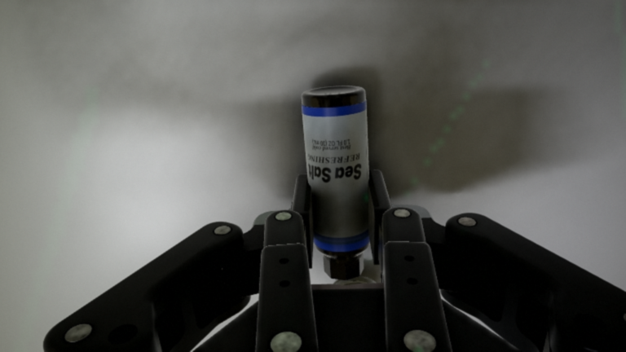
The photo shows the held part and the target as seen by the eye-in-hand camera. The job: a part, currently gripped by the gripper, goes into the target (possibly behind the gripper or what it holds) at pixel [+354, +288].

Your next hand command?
Move the part 0.0041 m right and 0.0018 m toward the camera. Then guide it straight in.
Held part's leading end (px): x=344, y=269
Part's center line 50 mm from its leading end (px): x=336, y=154
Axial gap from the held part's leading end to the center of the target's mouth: 0.0082 m
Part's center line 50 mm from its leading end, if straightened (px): x=337, y=154
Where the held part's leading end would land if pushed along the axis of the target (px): x=344, y=286
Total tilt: 0.4 degrees
